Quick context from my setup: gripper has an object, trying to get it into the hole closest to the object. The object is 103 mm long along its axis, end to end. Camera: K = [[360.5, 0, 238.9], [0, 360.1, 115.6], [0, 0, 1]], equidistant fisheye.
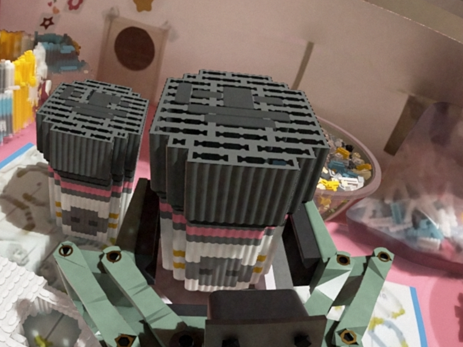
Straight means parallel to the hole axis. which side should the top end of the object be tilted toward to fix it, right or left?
right
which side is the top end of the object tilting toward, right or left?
left
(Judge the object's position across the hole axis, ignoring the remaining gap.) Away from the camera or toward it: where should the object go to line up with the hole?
Toward it
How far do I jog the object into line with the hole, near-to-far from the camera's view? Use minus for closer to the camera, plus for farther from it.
-8 mm
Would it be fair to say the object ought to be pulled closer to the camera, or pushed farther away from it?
pulled
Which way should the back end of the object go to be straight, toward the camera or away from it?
Away from the camera, by 5°.
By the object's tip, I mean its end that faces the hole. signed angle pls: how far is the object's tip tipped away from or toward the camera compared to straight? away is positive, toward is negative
+5°
